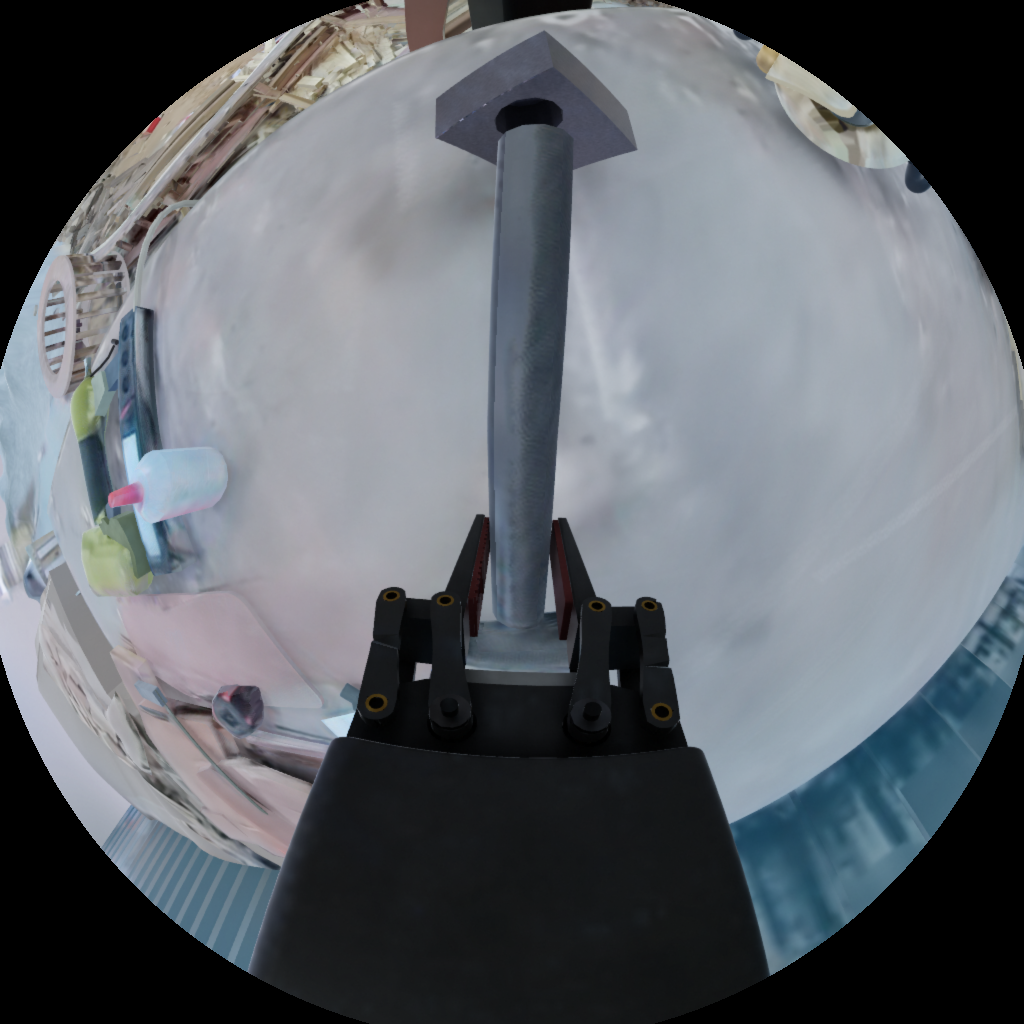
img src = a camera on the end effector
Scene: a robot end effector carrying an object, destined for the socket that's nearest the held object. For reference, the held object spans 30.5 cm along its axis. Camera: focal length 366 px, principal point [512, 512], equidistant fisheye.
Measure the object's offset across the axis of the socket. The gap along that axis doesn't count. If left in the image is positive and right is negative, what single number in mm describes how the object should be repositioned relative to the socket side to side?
+2.1 mm
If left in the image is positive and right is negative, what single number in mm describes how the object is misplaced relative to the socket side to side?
-2.1 mm
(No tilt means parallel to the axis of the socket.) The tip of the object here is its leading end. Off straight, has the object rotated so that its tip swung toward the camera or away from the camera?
Toward the camera
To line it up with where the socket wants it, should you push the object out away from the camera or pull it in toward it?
Push out
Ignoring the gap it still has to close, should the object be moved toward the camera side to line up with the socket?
No
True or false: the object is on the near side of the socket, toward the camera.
True
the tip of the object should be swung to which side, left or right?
left
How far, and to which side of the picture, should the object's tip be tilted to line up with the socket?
6° to the left
